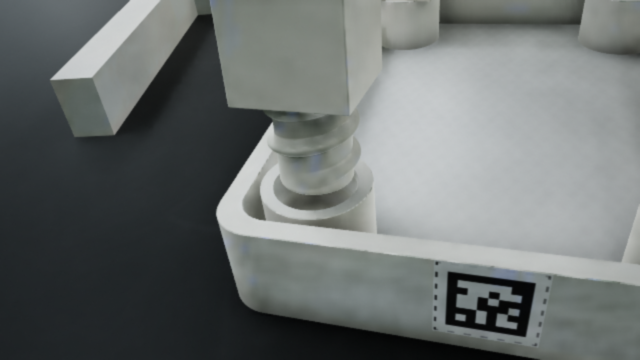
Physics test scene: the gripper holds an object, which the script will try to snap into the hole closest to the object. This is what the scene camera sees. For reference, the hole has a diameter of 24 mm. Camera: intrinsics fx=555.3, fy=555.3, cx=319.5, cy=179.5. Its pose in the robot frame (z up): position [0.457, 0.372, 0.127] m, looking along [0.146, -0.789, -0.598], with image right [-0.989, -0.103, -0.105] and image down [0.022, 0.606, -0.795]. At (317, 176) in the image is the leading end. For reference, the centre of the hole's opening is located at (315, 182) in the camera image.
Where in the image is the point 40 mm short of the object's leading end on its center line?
(303, 30)

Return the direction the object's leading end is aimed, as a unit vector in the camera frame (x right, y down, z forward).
[0.08, 0.86, 0.51]

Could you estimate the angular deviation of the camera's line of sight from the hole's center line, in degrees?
53 degrees

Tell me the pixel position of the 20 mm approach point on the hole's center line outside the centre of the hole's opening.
(307, 122)

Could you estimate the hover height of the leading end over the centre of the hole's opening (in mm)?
6.1 mm

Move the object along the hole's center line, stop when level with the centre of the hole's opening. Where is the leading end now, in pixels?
(319, 194)

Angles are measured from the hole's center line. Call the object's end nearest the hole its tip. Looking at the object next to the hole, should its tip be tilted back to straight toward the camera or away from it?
Its tip should be tilted back away from the camera.

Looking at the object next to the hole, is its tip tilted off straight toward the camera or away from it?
Its tip is tilted off toward the camera.

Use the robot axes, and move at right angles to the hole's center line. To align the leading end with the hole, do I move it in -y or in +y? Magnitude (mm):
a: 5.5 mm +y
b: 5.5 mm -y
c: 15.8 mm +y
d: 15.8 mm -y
b

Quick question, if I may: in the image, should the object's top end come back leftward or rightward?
It should come back 2° leftward.

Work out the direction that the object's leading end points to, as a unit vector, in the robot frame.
[0.02, 0.11, -0.99]

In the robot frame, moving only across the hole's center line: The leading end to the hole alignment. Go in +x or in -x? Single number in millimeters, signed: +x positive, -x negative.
+1.8

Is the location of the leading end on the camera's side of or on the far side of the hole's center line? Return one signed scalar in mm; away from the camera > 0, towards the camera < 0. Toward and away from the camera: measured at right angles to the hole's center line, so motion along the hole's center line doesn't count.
-5.8

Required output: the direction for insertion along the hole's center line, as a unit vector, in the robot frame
[0.00, 0.00, -1.00]

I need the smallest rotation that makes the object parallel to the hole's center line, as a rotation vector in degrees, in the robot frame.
[-6, 1, 0]
